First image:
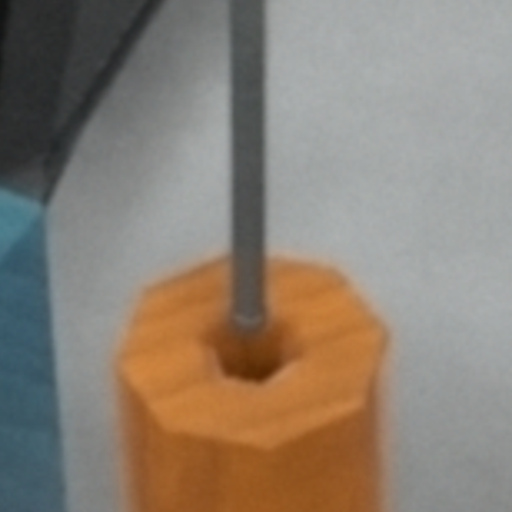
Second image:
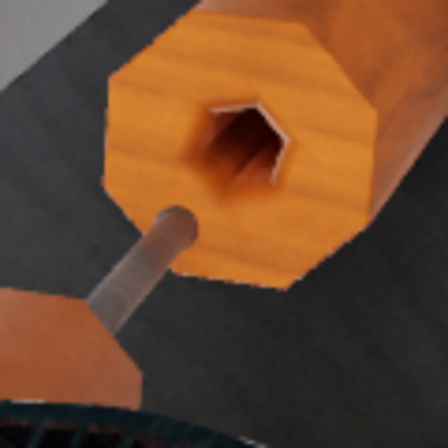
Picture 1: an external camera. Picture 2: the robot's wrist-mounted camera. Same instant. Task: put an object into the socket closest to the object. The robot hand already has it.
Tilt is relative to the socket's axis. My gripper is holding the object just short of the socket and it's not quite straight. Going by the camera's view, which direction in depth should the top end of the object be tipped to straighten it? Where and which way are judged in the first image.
Toward the camera
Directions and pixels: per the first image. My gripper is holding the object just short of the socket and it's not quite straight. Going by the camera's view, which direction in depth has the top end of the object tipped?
Away from the camera
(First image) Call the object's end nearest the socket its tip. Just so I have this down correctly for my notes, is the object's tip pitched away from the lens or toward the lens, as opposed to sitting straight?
Toward
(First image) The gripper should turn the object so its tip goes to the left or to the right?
So the tip goes to the right.
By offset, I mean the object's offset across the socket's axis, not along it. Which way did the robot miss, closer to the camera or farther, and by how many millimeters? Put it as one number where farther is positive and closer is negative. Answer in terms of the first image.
-5.1 mm
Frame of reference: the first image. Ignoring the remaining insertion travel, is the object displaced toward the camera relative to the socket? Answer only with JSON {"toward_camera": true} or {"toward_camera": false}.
{"toward_camera": true}
